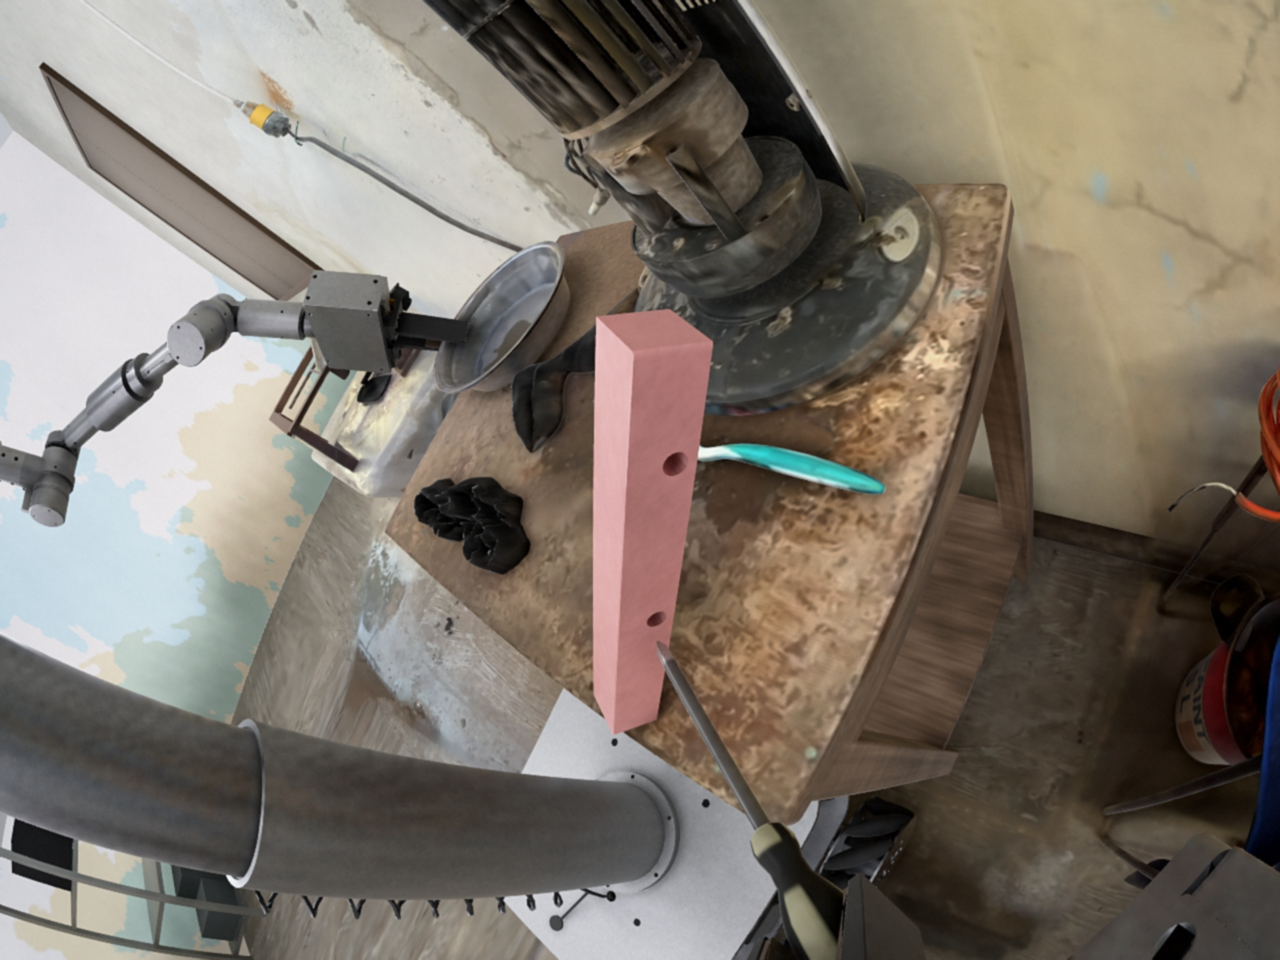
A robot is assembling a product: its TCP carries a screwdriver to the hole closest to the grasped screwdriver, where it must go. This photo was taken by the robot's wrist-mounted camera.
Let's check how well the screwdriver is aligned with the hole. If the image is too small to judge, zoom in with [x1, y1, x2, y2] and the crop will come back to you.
[600, 580, 740, 720]
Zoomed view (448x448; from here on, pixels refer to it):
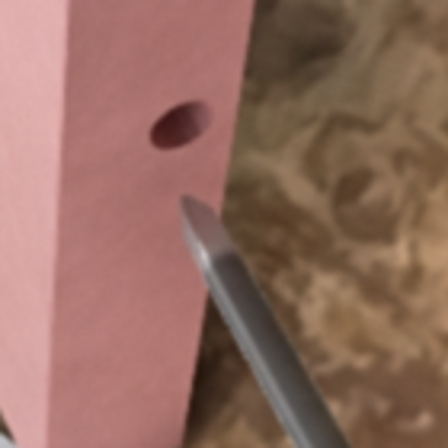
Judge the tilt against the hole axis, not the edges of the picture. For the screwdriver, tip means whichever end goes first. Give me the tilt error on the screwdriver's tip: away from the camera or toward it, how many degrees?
Away from the camera, 13°
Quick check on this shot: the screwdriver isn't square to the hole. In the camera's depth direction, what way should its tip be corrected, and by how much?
Toward the camera, 13°
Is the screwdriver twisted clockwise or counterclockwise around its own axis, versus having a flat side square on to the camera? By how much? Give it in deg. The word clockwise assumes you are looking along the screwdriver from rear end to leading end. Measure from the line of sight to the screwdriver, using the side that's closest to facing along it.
Can't tell exactly from this view: somewhere between 51 degrees clockwise and 19 degrees clockwise. A closer look or another angle would help.
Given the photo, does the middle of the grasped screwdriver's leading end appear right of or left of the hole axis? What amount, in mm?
left, 4.3 mm
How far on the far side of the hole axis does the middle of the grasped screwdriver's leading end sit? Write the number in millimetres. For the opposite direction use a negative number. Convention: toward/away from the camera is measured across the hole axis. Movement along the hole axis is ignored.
5.1
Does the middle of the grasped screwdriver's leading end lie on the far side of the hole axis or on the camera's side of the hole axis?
far side
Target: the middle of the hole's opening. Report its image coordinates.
(181, 125)
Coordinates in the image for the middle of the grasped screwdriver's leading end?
(183, 197)
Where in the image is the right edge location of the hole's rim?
(213, 107)
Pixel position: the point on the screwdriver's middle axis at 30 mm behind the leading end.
(275, 362)
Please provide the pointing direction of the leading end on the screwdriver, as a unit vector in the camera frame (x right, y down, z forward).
[-0.32, -0.42, 0.85]
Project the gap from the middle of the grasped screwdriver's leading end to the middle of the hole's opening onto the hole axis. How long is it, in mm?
6.2 mm
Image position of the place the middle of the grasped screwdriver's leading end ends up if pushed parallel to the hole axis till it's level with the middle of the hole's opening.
(163, 161)
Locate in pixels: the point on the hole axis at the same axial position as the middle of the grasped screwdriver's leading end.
(203, 161)
